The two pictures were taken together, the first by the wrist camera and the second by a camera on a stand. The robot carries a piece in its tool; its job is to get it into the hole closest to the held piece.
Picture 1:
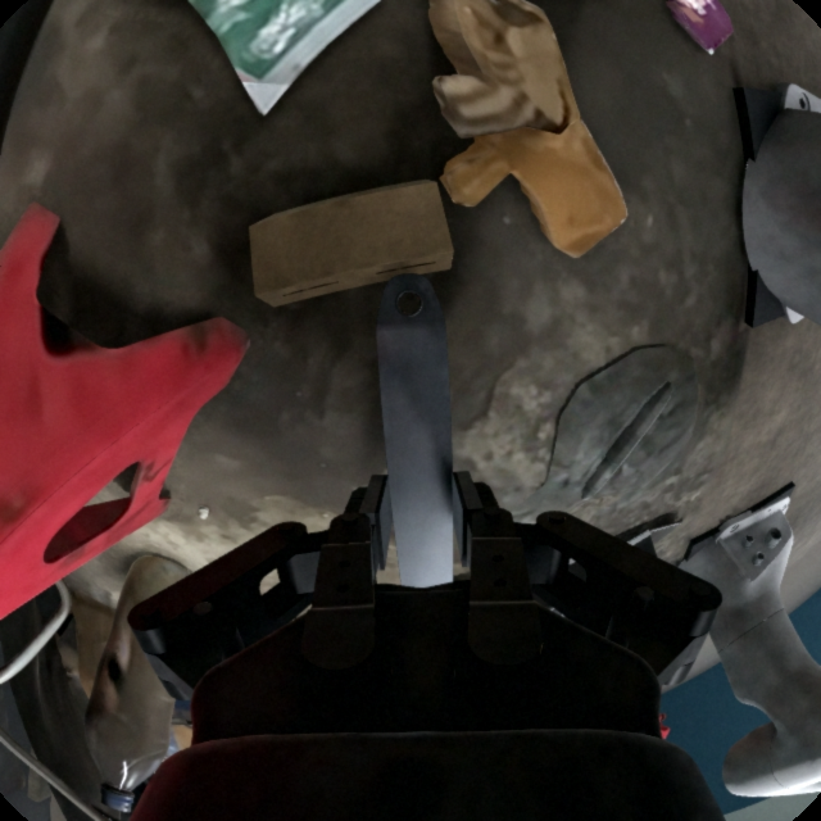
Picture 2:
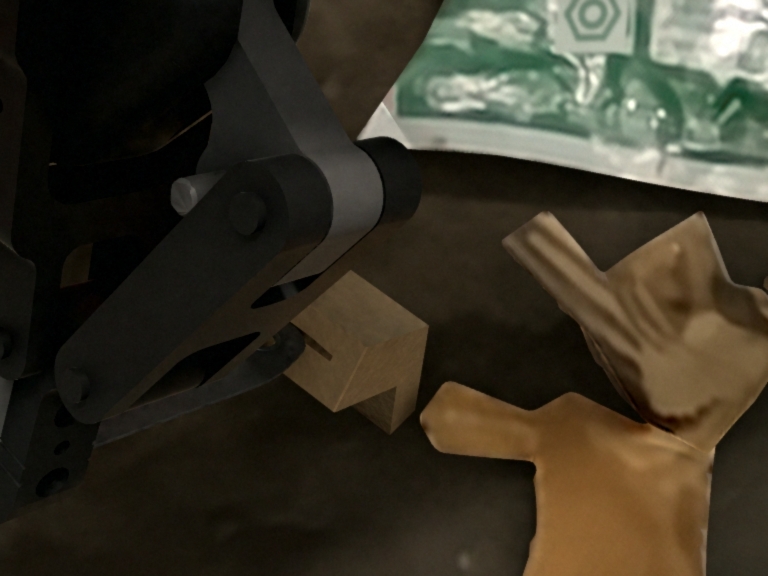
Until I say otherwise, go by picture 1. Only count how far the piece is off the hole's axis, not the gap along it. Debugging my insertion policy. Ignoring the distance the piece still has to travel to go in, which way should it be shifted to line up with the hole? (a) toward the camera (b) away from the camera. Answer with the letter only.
b

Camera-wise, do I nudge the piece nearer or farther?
farther

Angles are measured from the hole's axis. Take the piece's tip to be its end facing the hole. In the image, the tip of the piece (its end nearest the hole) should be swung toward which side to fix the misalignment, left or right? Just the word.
left

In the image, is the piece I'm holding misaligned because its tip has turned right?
Yes

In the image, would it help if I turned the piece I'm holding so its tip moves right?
No

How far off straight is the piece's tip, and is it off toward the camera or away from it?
10°, toward the camera
